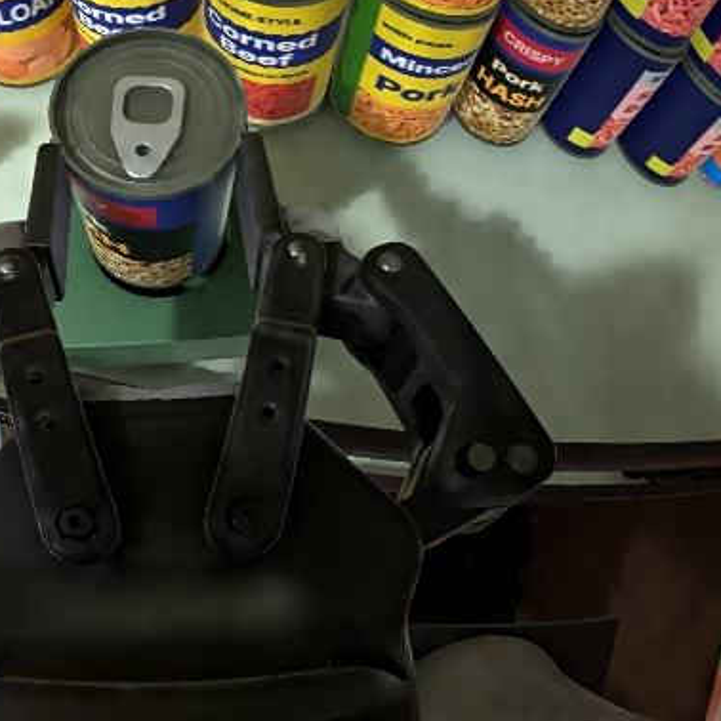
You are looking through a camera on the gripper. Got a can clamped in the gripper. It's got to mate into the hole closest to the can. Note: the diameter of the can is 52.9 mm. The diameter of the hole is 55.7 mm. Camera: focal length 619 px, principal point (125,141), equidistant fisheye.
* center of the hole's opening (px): (159,229)
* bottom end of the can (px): (156,221)
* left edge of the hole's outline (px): (89,243)
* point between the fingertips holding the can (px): (151,157)
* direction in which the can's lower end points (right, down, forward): [0.07, 0.49, 0.87]
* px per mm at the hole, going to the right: 2.6
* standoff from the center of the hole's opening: 0.007 m
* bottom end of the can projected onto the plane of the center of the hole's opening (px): (157,229)
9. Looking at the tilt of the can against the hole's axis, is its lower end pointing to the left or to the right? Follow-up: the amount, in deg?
left, 3°
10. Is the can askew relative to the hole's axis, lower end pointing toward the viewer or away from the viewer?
away
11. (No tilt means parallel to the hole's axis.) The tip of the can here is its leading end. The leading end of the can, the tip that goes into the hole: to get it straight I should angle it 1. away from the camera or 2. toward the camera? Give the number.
2
